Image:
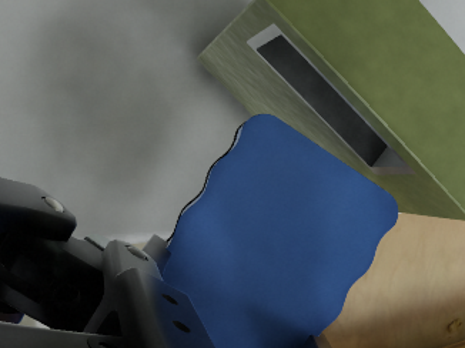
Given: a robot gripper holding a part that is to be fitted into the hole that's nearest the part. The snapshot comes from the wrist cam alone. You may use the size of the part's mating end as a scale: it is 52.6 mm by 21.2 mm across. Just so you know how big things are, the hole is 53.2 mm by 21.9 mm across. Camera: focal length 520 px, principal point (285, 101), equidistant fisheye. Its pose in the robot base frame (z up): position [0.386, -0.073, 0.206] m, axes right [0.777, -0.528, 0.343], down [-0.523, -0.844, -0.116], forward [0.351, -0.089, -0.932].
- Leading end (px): (326, 155)
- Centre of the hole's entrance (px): (330, 106)
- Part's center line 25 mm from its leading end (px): (280, 227)
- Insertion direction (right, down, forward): [0.63, -0.70, 0.32]
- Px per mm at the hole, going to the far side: 1.3
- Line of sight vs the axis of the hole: 69°
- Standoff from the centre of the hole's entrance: 10.5 mm
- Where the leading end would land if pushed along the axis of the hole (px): (347, 130)
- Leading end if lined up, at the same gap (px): (307, 132)
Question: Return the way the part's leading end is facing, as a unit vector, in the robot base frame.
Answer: [0.92, 0.38, 0.09]
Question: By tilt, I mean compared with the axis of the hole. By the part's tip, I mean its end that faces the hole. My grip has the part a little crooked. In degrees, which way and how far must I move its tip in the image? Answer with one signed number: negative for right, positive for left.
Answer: -7°
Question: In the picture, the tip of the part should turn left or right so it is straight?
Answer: right
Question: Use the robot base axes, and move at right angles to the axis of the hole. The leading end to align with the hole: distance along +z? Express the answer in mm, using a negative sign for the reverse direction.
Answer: +2.7
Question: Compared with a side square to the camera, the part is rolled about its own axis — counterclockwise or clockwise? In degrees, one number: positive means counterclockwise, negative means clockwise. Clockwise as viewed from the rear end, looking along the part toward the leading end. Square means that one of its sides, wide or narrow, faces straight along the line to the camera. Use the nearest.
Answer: -10
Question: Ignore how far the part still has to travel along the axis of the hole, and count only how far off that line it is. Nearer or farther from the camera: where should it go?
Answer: nearer
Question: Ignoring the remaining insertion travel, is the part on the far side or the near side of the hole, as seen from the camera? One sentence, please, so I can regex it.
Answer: It is on the far side.
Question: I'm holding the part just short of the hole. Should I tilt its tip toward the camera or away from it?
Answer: Away from the camera.
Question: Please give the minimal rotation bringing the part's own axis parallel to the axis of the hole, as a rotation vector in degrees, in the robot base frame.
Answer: [-1, 5, -9]
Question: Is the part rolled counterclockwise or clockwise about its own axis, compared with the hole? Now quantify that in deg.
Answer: 9° counterclockwise
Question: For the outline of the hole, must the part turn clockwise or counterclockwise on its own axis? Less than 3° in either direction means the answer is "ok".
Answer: Clockwise
